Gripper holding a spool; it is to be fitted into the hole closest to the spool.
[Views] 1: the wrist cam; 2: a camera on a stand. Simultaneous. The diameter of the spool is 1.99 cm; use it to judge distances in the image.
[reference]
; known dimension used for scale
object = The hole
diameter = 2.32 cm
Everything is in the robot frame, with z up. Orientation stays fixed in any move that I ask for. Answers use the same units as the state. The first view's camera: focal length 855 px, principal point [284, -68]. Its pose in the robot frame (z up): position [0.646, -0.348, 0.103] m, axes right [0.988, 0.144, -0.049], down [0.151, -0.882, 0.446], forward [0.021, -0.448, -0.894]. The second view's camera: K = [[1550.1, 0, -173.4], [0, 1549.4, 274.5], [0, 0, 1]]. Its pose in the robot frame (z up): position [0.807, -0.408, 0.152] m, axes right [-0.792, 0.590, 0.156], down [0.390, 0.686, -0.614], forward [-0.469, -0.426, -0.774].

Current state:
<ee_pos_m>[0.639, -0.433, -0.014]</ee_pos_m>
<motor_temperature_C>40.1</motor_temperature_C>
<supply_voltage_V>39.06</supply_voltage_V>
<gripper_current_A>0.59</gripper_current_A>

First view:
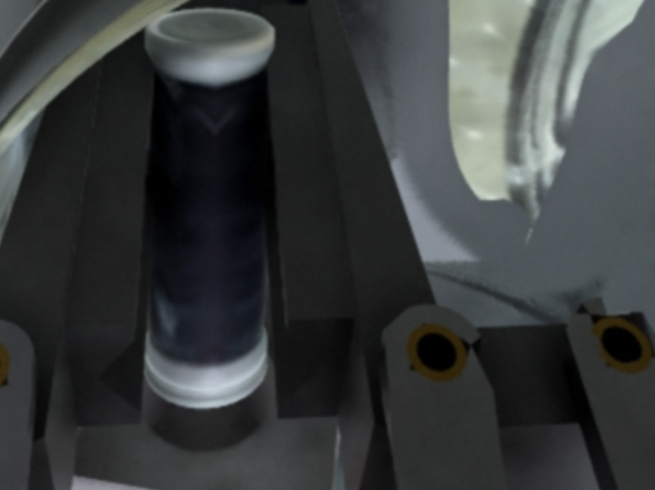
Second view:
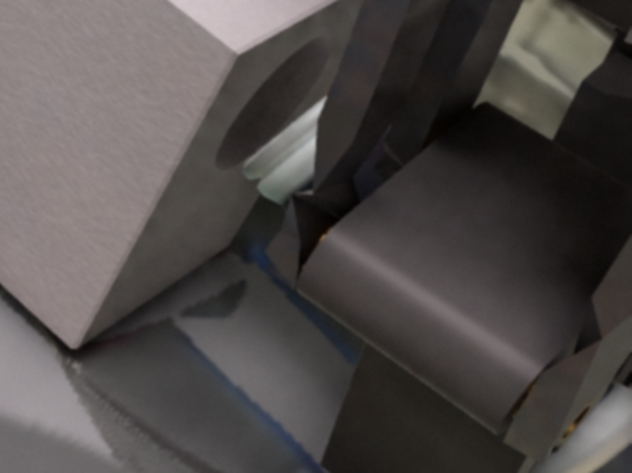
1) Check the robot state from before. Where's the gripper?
[0.639, -0.433, -0.014]
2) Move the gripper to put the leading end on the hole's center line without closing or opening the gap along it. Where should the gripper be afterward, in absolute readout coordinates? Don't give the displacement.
[0.639, -0.433, -0.014]
